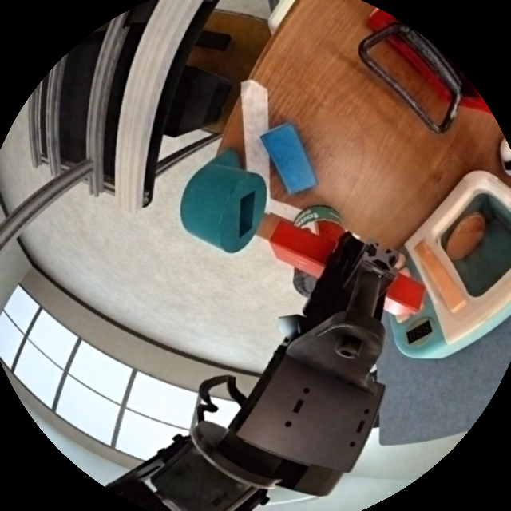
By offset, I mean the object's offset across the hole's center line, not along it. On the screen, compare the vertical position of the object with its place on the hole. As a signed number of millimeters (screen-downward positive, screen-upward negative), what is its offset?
+7.9 mm
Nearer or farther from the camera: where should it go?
farther
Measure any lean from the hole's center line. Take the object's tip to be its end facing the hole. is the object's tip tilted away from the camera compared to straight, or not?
yes
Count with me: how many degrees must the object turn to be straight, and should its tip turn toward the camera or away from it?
2 degrees, toward the camera.
